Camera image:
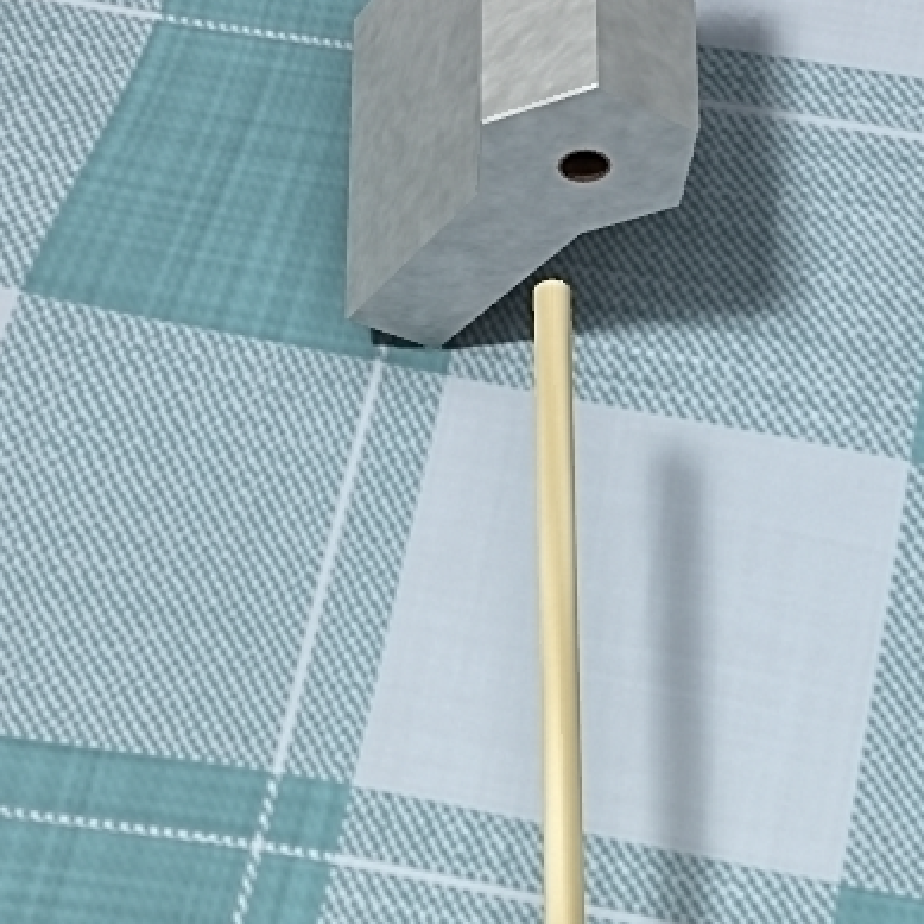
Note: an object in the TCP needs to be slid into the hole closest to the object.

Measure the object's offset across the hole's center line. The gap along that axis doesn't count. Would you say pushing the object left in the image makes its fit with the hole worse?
Yes
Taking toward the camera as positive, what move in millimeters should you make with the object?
-8.3 mm
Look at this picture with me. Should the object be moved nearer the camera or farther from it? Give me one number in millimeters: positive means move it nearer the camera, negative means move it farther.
-8.3 mm
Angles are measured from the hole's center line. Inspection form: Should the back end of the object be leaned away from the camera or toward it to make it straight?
The back end should be leaned 5° toward the camera.
